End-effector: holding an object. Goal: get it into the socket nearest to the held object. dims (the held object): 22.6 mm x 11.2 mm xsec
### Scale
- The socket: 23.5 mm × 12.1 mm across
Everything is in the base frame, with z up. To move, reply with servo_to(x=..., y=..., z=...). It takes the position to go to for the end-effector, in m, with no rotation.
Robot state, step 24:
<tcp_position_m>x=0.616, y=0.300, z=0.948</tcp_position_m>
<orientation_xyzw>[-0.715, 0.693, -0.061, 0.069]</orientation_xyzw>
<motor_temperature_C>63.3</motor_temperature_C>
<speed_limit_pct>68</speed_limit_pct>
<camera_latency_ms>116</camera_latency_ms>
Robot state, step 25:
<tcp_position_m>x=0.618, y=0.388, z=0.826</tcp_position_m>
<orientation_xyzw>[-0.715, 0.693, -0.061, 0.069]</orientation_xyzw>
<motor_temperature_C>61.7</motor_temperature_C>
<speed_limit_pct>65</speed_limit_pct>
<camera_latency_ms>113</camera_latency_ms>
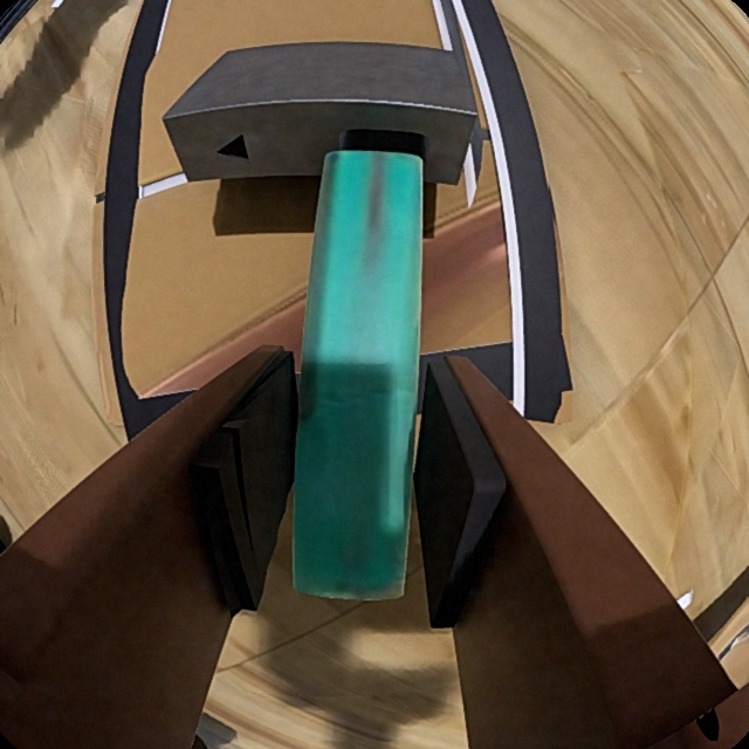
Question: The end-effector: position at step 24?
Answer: x=0.616, y=0.300, z=0.948
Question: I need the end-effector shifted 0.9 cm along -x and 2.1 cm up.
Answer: servo_to(x=0.609, y=0.388, z=0.847)
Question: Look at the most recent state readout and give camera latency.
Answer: 113 ms
